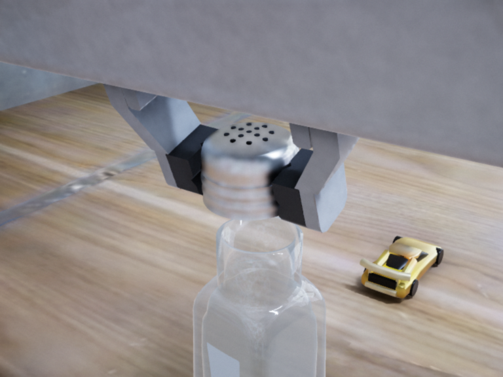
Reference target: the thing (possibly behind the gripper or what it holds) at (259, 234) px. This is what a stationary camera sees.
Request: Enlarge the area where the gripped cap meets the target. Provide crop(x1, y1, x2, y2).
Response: crop(120, 30, 370, 280)
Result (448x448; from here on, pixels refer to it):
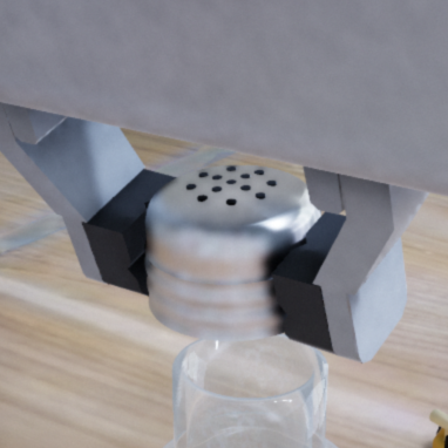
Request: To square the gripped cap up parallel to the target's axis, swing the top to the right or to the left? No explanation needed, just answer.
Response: right
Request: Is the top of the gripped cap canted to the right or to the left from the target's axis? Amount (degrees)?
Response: 2.2 degrees left
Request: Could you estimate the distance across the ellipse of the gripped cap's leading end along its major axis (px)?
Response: 178
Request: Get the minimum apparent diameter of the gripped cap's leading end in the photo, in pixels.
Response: 87
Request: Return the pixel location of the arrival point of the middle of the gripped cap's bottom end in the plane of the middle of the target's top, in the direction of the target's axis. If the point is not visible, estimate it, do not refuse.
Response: [237, 373]
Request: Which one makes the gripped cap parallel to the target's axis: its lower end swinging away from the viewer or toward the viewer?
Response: toward
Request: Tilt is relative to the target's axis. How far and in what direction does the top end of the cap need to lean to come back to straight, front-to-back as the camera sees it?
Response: 4.2° away from the camera
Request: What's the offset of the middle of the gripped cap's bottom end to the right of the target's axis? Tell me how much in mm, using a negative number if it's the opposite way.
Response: -2
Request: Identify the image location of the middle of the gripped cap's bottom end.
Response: [237, 294]
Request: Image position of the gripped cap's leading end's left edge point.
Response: [148, 297]
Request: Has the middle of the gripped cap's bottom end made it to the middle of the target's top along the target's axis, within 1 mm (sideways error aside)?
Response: no
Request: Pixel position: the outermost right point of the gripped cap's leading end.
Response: [326, 290]
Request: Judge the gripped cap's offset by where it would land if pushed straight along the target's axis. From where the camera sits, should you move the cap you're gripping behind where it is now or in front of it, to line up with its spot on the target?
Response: Behind
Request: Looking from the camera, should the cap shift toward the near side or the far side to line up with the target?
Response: Far side
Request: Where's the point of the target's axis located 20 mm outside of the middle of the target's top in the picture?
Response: [249, 270]
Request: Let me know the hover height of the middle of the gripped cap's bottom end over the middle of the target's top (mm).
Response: 17
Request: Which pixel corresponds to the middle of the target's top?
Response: [249, 365]
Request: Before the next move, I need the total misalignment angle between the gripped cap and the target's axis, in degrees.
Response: 4.8
